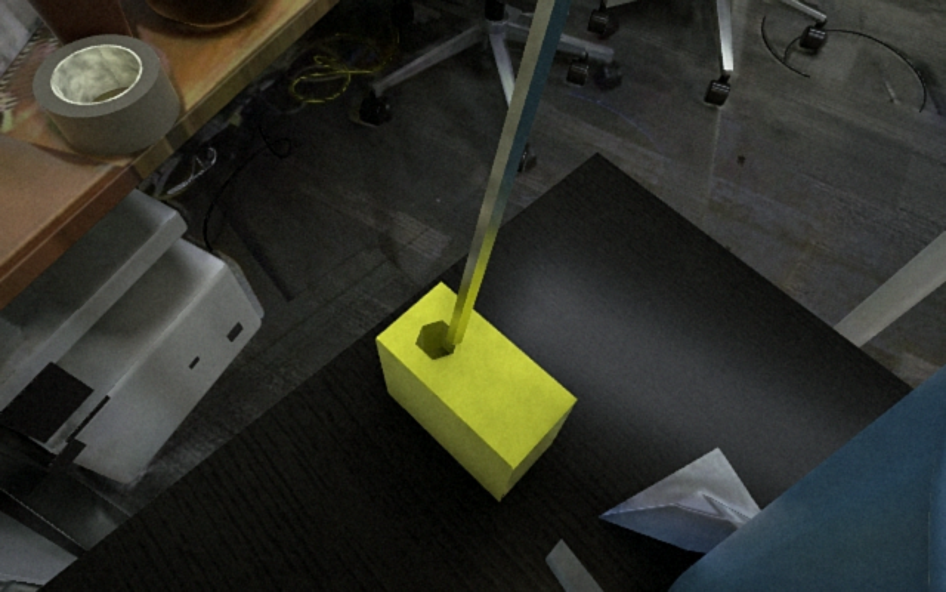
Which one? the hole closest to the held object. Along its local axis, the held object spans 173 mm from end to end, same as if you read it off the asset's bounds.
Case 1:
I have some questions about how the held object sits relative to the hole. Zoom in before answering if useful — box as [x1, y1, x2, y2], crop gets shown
[360, 260, 510, 410]
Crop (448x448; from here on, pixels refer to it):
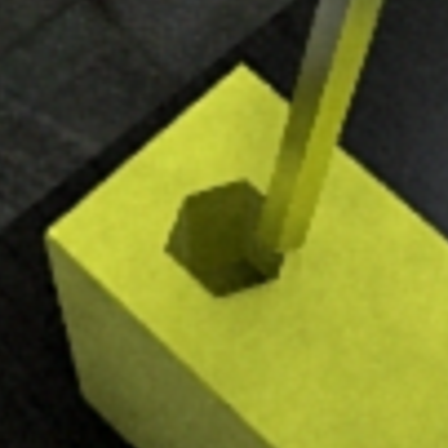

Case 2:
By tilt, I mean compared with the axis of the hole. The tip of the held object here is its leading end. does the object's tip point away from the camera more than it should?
no

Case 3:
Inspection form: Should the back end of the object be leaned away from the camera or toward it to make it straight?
The back end should be leaned 5.3° toward the camera.
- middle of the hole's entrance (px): (230, 237)
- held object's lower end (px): (281, 234)
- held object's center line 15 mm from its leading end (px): (302, 135)
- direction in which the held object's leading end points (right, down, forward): [-0.13, 0.56, 0.82]

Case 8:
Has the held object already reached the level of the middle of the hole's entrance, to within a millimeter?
yes
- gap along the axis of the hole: 0.8 mm
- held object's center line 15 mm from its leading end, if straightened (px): (284, 150)
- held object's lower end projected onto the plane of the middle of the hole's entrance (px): (281, 238)
